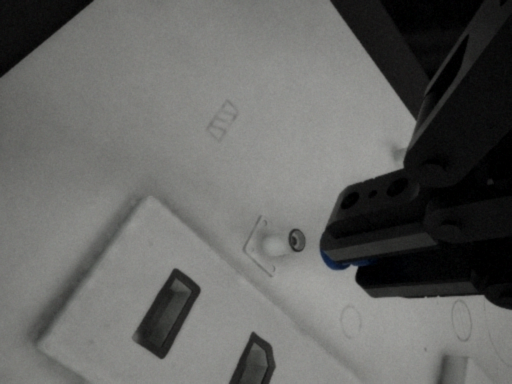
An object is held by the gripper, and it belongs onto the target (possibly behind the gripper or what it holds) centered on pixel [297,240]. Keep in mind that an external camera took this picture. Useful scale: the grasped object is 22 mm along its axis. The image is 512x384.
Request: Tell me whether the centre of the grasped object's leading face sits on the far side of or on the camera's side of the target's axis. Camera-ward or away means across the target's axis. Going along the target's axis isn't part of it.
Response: far side
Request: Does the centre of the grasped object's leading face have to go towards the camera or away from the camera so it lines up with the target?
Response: towards
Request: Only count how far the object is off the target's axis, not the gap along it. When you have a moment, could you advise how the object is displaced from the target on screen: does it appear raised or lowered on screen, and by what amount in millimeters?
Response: Lowered, 5.1 mm
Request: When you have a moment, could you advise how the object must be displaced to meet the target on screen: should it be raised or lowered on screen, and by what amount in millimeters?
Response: Raised, 5.1 mm
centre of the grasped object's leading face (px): [333, 249]
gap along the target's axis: 12.2 mm
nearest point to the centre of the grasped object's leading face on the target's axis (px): [324, 235]
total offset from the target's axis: 6.1 mm
